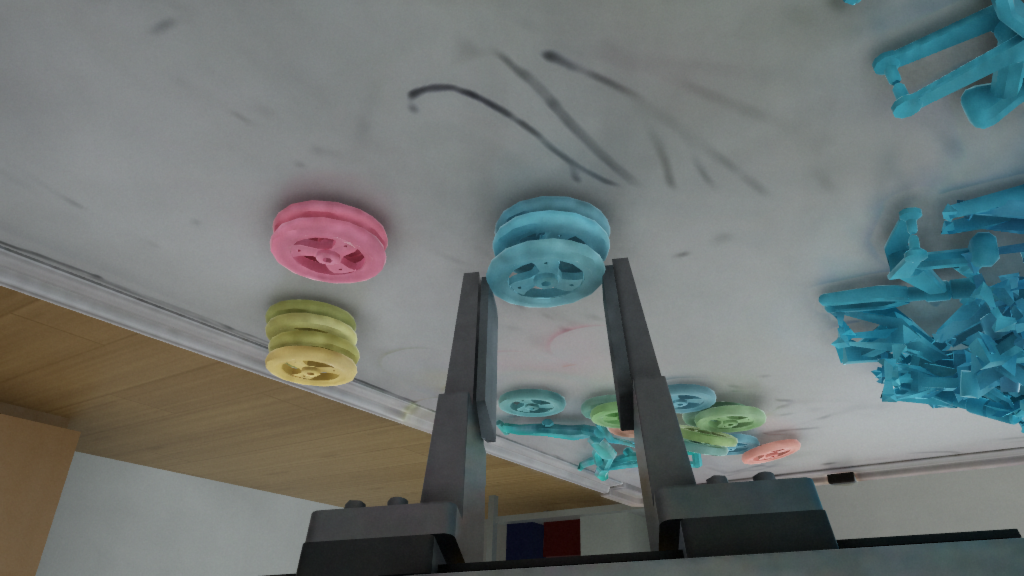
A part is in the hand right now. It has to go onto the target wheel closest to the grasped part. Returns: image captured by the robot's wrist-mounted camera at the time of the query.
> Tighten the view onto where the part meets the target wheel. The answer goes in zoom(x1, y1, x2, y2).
zoom(440, 100, 680, 340)
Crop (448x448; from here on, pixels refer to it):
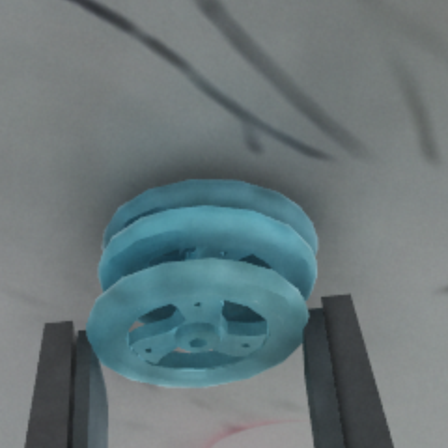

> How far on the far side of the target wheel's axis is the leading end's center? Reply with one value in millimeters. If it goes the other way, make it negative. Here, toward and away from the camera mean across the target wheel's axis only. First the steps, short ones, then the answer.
Leading end at (196,311), target wheel at (206,290)
Gap along the axis ≈ 3.1 mm
Pushed straight on, it lands at (196,292)
Its miss has a component of 2.3 px farther from the camera
Scale that way ≈ 3.59 px/mm
Offset = 2.3 / 3.59 = 0.6 mm
=> 0.6

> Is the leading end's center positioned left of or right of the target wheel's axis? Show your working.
Leading end at (196,311), target wheel at (206,290)
Gap along the axis ≈ 3.1 mm
Pushed straight on, it lands at (196,292)
Its miss has a component of 10.6 px left
Scale that way ≈ 7.16 px/mm
Offset = 10.6 / 7.16 = 1.5 mm
=> left

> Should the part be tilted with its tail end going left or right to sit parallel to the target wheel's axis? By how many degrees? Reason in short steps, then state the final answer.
Leading end at (196,311)
10 mm back along its center line: (200,375)
If it were straight, that would be at (195,376)
The difference has a component of 5.0 px right
At about 7.39 px/mm, that's 5.0 / 7.39 = 0.7 mm
Its tail end leans asin(0.7 / 10) = 4° that way, so its leading end points left
=> 4 degrees left

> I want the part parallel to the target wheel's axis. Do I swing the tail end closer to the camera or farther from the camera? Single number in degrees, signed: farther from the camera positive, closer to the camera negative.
1

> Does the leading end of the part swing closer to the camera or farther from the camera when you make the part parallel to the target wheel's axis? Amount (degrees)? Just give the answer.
1 degree closer

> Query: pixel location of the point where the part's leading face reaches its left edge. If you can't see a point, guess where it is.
(87,317)

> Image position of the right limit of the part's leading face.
(304,305)

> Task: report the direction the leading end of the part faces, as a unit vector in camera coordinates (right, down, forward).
[-0.04, -0.87, 0.49]
